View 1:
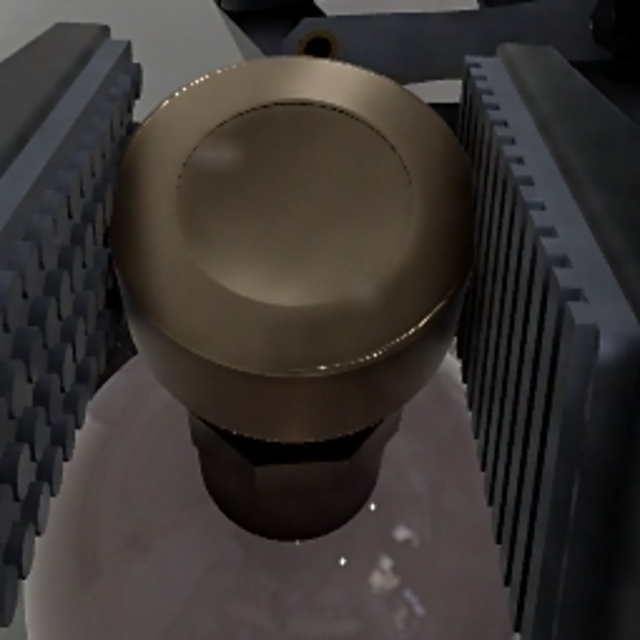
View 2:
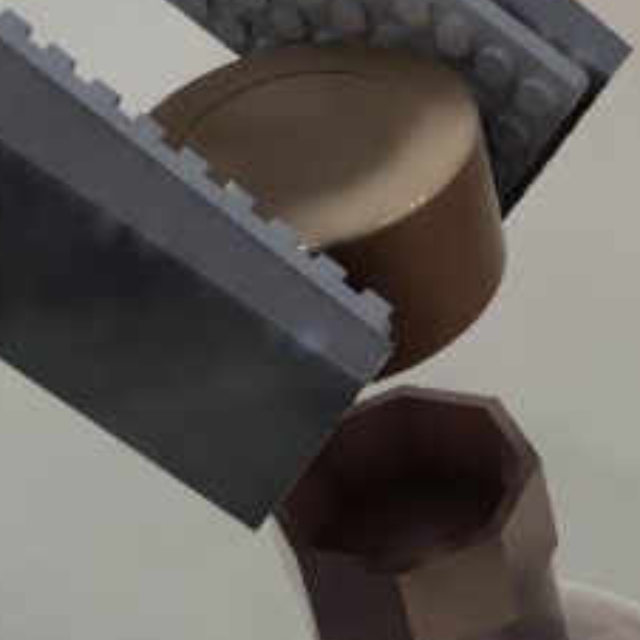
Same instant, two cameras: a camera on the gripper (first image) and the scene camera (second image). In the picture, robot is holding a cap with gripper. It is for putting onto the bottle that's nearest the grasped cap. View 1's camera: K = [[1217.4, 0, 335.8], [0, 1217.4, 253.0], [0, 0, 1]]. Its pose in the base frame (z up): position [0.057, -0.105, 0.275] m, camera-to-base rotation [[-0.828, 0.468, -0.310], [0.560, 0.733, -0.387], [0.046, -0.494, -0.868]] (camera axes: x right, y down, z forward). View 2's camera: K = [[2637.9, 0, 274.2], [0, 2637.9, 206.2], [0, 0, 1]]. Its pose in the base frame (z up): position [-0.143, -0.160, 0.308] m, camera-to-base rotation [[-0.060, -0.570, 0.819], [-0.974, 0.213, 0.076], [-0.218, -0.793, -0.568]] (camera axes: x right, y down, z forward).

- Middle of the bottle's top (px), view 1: (295, 359)
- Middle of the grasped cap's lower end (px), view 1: (294, 287)
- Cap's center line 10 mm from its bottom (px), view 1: (294, 229)
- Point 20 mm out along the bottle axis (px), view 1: (299, 265)
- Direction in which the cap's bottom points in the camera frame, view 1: [-0.03, 0.49, 0.87]
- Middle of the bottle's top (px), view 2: (399, 476)
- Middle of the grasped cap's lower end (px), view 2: (329, 284)
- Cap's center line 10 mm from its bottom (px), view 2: (303, 184)
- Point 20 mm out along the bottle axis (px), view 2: (351, 293)
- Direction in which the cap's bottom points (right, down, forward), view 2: [0.21, 0.80, 0.56]
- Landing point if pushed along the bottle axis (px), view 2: (378, 468)
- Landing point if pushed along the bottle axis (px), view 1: (290, 380)
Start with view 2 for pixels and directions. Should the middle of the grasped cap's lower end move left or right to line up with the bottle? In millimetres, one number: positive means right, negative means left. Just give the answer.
1.6
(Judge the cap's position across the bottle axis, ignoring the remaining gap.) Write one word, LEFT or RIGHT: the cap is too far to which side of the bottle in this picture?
LEFT
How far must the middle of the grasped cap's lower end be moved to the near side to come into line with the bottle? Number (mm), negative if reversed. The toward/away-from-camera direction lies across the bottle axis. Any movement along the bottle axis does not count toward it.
1.7
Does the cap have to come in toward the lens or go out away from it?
in
